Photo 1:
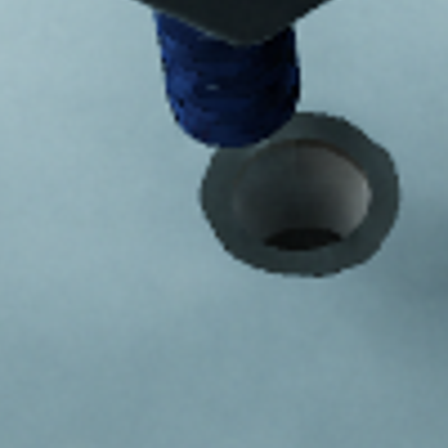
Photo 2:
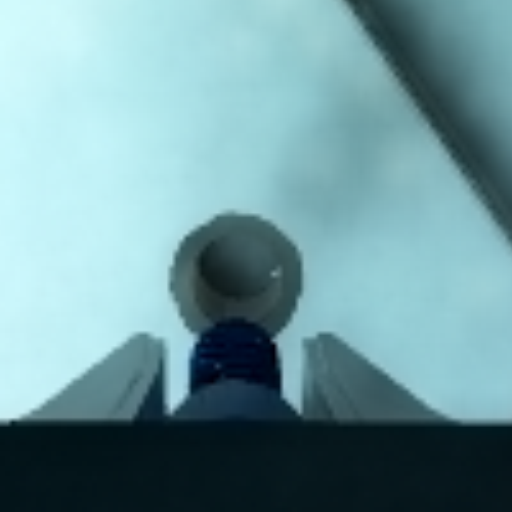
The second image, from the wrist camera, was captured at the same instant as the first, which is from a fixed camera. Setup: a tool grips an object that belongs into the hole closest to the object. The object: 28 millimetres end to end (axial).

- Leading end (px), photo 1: [234, 93]
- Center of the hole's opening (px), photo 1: [300, 194]
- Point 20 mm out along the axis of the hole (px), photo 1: [289, 1]
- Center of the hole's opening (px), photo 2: [236, 281]
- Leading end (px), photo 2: [234, 364]
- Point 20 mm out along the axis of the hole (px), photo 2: [230, 346]
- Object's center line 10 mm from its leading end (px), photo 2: [233, 408]
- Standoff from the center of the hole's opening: 12.3 mm
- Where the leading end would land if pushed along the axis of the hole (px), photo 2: [238, 322]
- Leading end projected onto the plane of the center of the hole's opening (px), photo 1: [243, 209]

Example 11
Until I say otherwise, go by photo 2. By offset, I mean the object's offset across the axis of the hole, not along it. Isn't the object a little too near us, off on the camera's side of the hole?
No

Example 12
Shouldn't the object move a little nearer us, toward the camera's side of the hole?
Yes

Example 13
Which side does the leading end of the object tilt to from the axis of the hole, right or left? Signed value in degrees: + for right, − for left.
-1

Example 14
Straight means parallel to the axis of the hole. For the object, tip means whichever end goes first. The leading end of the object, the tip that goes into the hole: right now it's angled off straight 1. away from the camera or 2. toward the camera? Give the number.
2

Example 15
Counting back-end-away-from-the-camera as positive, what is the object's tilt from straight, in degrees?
3 degrees

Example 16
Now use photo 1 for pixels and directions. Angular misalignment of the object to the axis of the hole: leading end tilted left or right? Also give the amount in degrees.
Right, 3 degrees

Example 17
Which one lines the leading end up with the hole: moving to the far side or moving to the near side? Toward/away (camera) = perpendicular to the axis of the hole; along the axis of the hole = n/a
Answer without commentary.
Far side

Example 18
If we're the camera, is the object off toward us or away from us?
toward us
